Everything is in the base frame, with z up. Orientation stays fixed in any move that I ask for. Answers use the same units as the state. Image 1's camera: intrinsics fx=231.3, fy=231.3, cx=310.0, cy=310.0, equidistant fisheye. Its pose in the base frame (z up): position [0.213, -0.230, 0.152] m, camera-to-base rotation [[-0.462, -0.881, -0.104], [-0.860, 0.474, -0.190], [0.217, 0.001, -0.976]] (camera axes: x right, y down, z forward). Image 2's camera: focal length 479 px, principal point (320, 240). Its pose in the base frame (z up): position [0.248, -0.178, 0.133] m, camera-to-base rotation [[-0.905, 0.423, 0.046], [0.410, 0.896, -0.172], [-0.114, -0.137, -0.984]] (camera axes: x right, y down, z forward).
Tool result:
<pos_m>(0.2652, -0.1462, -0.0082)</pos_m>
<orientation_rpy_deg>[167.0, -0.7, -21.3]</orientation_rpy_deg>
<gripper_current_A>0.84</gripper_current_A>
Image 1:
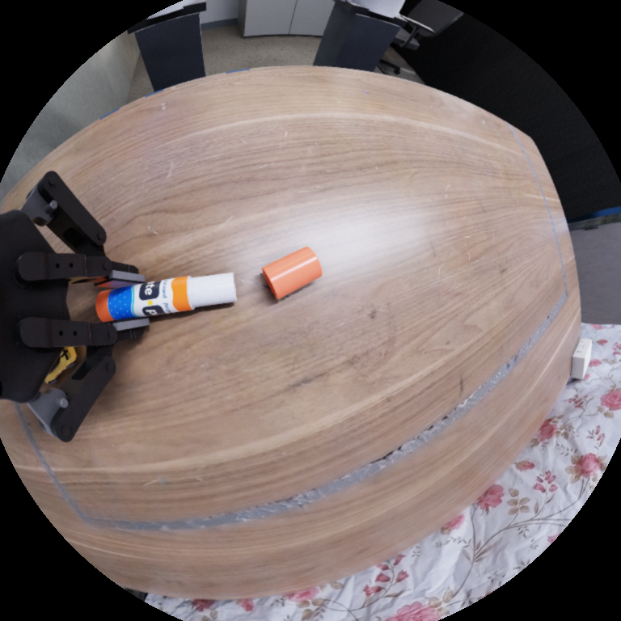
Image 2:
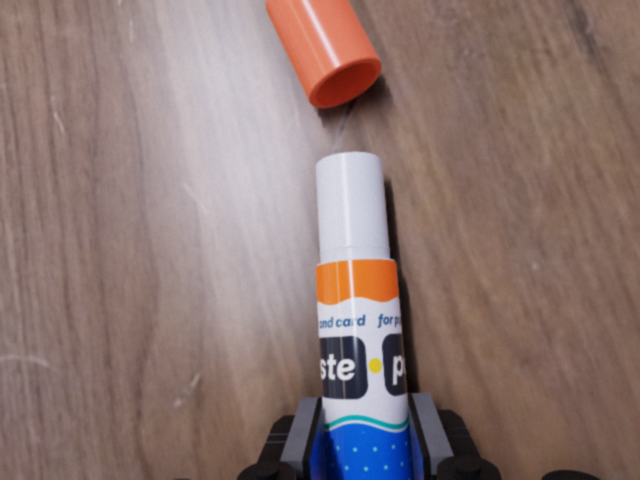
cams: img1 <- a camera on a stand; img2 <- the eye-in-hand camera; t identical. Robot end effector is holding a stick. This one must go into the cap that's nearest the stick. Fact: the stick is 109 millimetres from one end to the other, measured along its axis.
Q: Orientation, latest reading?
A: [167.0, -0.7, -21.3]
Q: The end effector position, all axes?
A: (0.2652, -0.1462, -0.0082)
